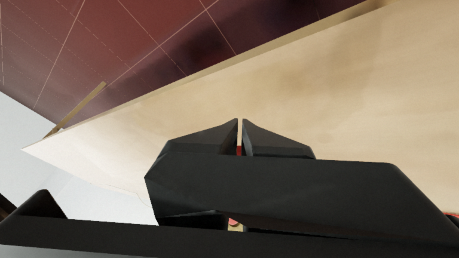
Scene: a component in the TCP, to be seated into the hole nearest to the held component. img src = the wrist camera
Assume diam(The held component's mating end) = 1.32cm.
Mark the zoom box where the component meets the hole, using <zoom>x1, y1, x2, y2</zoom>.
<zoom>190, 158, 290, 258</zoom>
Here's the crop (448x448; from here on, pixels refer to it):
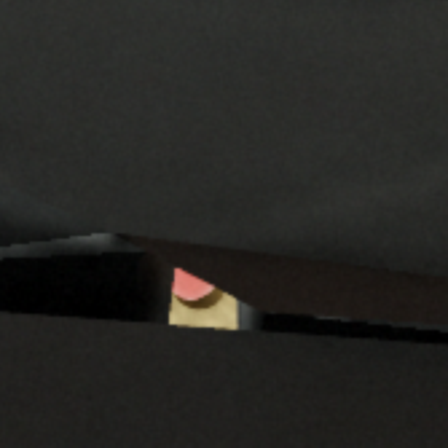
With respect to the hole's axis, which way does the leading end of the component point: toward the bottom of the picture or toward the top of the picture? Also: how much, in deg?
Hard to tell from this view: probably between 2 degrees up and 72 degrees down. A closer look or another angle would help.
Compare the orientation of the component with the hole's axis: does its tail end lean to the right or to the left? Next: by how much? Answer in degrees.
Can't tell exactly from this view: probably between 53 degrees left and 20 degrees right. I'd look again from closer, or from another side.
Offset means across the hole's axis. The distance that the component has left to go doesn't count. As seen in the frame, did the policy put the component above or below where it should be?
Below
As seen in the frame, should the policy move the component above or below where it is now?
Above
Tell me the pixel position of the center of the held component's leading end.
(190, 275)
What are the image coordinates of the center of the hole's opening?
(198, 276)
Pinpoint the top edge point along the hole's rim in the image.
(198, 243)
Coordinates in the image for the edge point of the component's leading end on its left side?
(164, 275)
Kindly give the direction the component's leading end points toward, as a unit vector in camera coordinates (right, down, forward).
[-0.04, 0.78, 0.62]
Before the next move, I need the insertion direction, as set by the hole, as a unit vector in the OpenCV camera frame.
[-0.02, 0.56, 0.83]
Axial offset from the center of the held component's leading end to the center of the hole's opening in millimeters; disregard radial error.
Can't tell exactly from nearly end-on: about 8 to 34 mm. A look from the side would settle it.
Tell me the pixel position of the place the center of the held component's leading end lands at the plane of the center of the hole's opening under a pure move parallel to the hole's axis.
(186, 295)
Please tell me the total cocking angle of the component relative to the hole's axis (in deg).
17 degrees
